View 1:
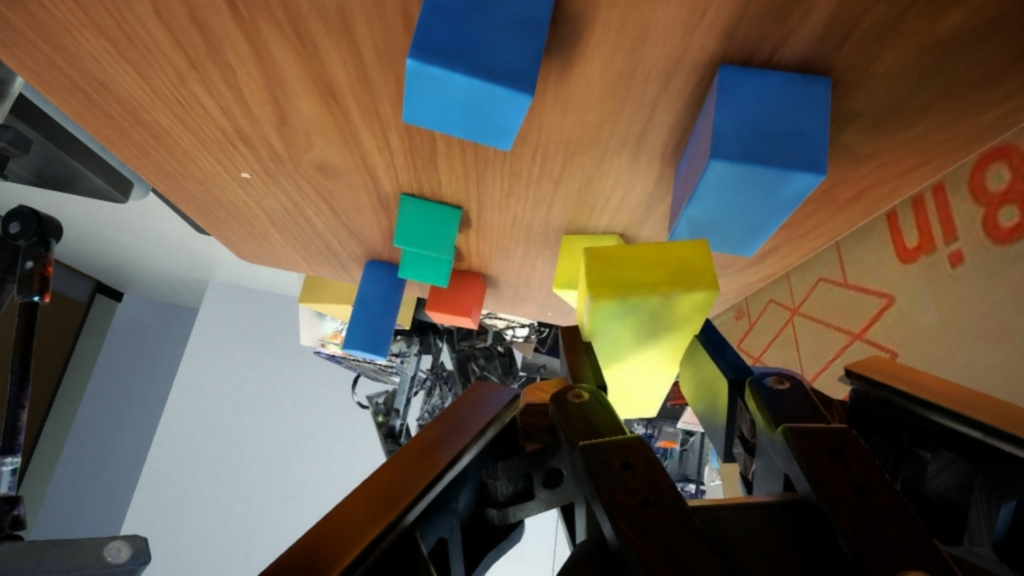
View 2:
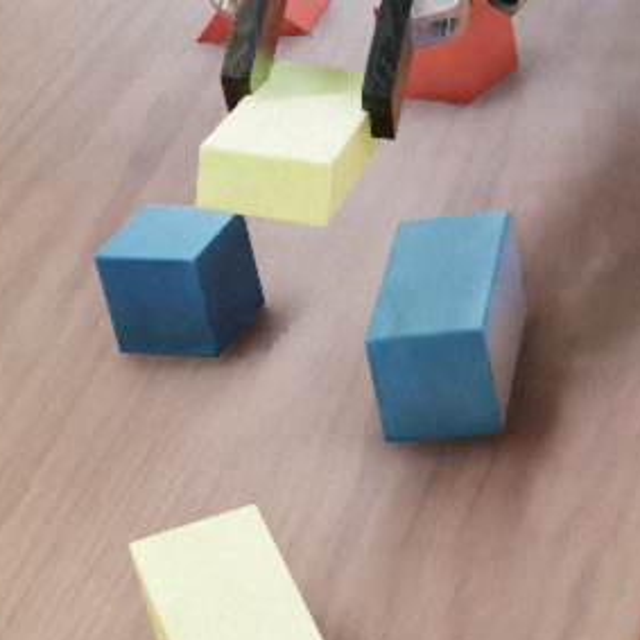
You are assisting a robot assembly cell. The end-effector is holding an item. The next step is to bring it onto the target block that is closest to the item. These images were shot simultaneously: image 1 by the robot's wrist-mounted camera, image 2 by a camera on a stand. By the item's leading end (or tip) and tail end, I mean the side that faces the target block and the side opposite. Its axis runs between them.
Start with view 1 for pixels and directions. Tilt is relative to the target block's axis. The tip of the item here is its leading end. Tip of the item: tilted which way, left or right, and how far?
16° to the left

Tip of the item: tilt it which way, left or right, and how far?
16° to the right

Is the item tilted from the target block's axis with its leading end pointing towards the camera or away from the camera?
Away

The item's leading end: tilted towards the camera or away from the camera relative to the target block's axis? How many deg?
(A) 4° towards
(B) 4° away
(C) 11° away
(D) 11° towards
C

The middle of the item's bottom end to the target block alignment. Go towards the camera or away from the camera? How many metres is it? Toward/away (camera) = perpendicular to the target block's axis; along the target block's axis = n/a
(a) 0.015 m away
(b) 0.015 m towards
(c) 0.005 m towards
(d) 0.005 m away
c

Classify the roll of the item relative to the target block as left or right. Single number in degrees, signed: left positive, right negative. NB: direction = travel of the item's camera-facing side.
0

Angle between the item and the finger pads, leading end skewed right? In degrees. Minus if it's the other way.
0
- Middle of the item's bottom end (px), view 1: (623, 325)
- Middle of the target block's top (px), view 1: (733, 216)
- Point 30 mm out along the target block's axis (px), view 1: (723, 315)
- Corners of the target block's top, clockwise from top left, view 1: (708, 159), (830, 177), (751, 259), (664, 244)
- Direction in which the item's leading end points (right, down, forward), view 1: [-0.06, -0.87, 0.49]
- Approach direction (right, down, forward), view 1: [0.19, -0.94, 0.27]
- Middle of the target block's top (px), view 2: (438, 272)
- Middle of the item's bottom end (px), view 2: (298, 168)
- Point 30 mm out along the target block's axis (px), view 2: (416, 160)
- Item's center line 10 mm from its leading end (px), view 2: (302, 126)
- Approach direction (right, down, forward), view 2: [0.18, 0.84, 0.51]
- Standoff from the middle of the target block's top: 0.036 m
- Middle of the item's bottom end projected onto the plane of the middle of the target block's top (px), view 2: (328, 301)
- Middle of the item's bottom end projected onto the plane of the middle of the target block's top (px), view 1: (639, 215)

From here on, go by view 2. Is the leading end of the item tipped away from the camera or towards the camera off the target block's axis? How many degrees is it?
9° towards
